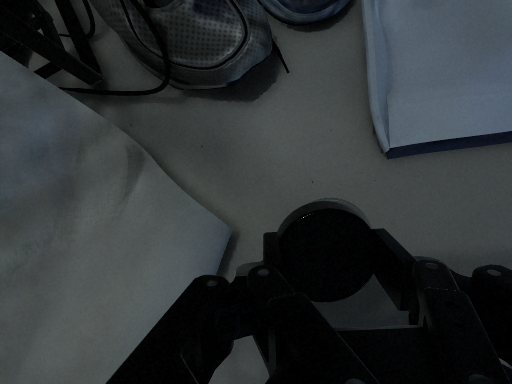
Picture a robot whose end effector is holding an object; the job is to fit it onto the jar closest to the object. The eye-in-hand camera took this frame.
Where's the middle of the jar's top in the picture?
[332, 239]
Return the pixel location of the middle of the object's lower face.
[321, 246]
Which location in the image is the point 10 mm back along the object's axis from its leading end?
[325, 255]
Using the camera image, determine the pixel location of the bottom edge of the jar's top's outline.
[333, 279]
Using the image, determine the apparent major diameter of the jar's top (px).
81 px
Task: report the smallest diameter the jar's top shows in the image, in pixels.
79 px
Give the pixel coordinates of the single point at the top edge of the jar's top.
[331, 199]
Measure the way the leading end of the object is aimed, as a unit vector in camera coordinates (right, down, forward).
[0.00, -0.26, 0.96]
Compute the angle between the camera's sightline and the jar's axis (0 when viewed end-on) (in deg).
7°
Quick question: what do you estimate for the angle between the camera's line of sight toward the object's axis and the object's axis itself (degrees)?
27°
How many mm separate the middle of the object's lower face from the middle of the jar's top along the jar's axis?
Can't tell exactly when looking along the axis: roughly 0 to 12 mm. A look from the side would help.
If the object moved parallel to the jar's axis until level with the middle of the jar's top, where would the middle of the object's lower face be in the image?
[320, 245]
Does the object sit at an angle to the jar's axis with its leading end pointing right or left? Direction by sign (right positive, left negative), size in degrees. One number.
-7
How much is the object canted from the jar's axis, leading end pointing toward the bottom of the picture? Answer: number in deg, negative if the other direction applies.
-19
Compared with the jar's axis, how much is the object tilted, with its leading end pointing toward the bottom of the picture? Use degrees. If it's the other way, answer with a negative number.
-19
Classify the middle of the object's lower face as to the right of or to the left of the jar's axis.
Left
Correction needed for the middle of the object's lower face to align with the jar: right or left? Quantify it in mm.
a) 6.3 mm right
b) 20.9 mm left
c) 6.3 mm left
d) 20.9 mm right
a
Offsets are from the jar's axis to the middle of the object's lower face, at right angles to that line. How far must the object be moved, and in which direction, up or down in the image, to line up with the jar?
3.2 mm up
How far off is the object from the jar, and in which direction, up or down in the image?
3.2 mm down
